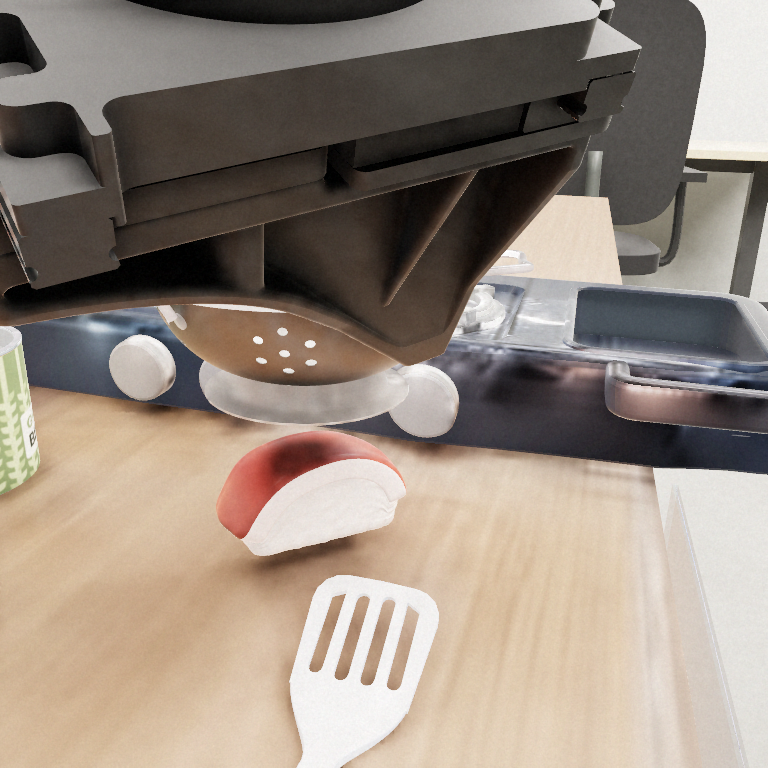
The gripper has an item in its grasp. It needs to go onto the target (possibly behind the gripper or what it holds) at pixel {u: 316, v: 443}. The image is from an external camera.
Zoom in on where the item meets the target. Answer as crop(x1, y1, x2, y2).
crop(160, 290, 490, 620)
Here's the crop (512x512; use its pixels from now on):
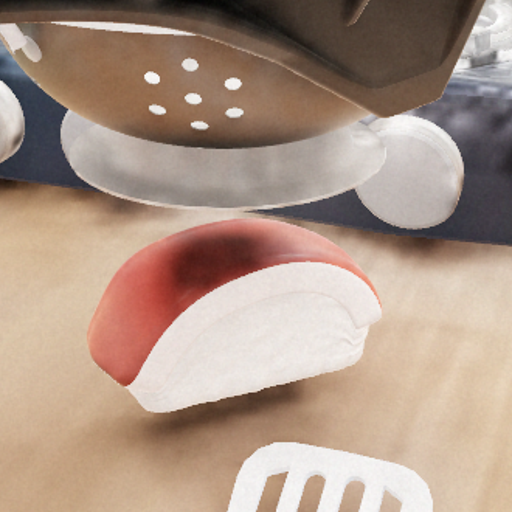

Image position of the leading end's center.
[229, 151]

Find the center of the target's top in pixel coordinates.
[243, 238]

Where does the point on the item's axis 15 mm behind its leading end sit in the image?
[228, 77]

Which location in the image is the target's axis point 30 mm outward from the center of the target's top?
[242, 96]

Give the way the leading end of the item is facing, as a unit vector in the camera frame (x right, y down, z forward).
[-0.02, 0.94, 0.35]

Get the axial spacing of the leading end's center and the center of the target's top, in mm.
20

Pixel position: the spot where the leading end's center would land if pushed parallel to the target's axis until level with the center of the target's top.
[230, 245]

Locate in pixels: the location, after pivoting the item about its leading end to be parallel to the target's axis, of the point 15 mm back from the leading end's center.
[228, 77]

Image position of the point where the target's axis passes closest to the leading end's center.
[242, 145]

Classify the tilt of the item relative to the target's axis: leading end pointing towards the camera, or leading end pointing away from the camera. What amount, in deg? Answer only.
0°

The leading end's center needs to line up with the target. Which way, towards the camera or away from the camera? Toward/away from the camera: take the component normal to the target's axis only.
away

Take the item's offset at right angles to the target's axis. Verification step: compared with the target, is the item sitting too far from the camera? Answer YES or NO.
NO

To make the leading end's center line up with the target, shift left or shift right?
right

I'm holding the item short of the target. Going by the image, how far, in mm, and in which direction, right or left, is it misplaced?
3 mm, left
